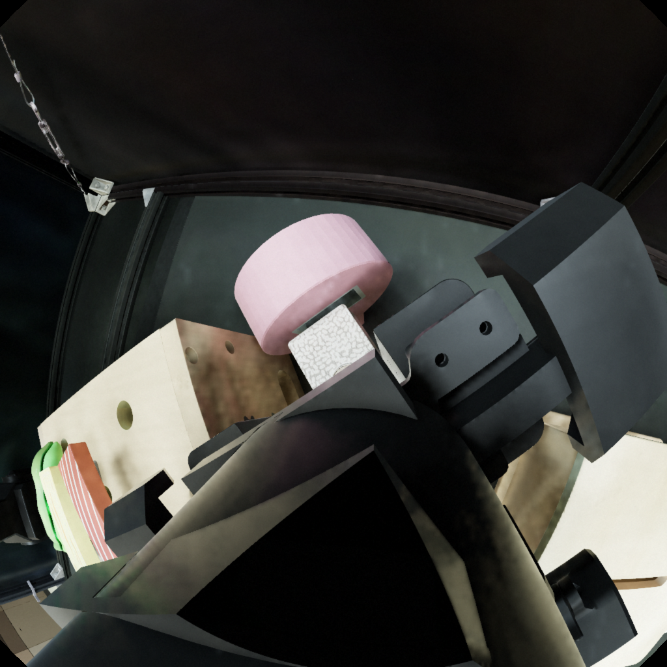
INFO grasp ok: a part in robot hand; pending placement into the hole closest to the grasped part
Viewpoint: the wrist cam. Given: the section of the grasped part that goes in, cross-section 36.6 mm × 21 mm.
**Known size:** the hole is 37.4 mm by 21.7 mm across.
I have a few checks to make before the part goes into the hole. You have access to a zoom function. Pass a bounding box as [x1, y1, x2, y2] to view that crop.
[230, 250, 390, 410]
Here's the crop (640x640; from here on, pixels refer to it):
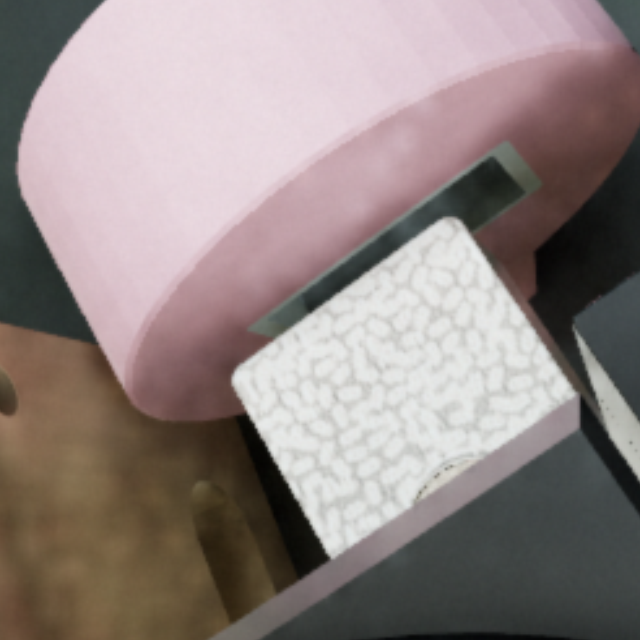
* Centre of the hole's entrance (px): [401, 253]
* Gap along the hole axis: 5.4 mm
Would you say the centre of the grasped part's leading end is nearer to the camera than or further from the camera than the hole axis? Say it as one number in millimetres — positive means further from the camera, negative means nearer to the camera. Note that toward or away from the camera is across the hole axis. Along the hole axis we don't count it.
-4.1
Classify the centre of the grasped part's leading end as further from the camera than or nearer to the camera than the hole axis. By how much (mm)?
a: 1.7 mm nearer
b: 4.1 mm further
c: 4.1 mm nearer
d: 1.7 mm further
c
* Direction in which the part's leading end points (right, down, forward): [-0.50, -0.79, 0.35]
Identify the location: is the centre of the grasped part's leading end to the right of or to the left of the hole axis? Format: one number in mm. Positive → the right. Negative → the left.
-8.4
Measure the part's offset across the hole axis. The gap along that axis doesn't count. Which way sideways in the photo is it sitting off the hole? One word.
left
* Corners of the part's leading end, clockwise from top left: [226, 371], [453, 208], [494, 254], [290, 399]
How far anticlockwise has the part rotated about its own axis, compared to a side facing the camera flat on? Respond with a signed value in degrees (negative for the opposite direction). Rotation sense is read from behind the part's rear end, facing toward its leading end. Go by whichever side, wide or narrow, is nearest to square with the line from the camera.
+9.7
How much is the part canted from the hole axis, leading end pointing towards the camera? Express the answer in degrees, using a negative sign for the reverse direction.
-5.5
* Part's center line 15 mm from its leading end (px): [421, 401]
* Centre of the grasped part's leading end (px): [365, 310]
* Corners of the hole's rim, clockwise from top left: [266, 319], [493, 153], [525, 193], [323, 339]
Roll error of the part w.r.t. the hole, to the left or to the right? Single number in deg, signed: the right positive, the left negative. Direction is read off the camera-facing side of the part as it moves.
+1.4
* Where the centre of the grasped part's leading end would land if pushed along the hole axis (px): [345, 278]
